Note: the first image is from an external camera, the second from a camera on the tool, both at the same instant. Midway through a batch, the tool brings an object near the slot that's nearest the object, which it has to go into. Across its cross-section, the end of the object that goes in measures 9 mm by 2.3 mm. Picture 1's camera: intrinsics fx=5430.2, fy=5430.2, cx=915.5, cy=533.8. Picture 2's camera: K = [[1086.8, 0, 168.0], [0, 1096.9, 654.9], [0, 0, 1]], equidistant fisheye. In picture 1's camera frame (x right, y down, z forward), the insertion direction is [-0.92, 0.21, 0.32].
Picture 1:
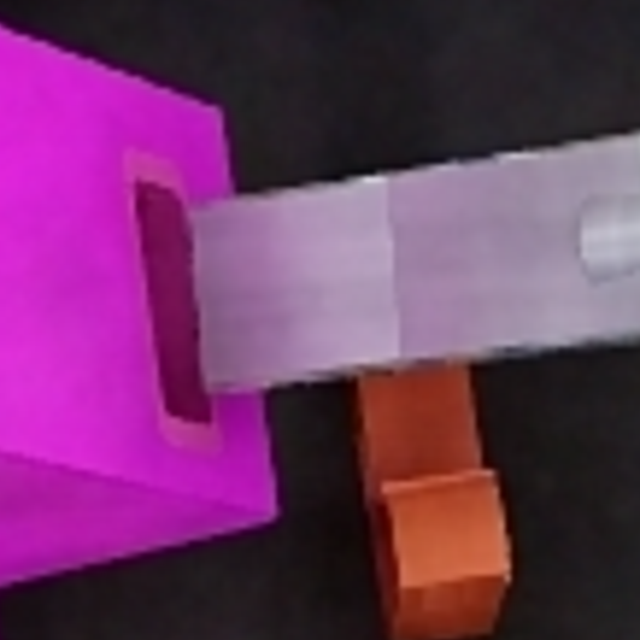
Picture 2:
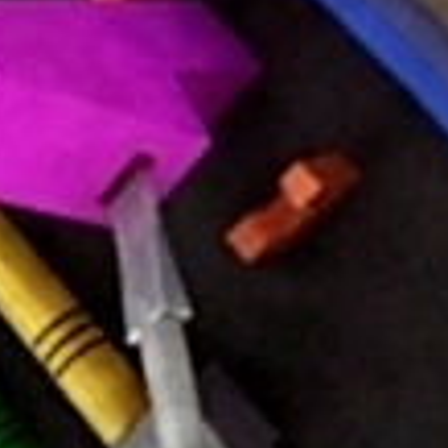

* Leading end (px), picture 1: x=201, y=299
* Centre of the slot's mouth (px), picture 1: x=172, y=302
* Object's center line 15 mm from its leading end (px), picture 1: x=474, y=261
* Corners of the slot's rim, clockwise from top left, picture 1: x=130, y=175, x=180, y=192, x=213, y=427, x=164, y=415
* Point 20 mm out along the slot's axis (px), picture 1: x=555, y=205
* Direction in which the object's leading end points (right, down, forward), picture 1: [-0.89, 0.09, 0.44]
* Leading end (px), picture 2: x=128, y=188
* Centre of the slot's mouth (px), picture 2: x=127, y=180
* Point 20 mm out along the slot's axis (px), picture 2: x=173, y=278
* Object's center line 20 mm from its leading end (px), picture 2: x=151, y=295
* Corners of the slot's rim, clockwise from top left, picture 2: x=137, y=150, x=162, y=157, x=118, y=209, x=93, y=203
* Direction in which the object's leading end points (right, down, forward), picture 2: [-0.18, -0.94, 0.28]
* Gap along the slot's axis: 1.6 mm
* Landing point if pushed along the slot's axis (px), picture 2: x=125, y=181
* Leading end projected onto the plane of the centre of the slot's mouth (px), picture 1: x=170, y=307
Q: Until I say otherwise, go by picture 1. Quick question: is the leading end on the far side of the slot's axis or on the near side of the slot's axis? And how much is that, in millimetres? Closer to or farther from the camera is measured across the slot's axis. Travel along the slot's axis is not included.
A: 0.3 mm to the near side
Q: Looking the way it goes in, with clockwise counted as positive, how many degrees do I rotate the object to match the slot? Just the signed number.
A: +5.3
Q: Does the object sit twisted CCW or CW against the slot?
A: It sits twisted 5.3° CCW.
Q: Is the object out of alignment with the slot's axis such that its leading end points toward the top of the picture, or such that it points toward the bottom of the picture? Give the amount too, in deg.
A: 5.3° up
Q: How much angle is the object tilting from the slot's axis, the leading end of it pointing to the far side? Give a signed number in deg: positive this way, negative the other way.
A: +8.0
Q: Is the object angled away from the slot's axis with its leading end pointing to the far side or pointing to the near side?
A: Far side
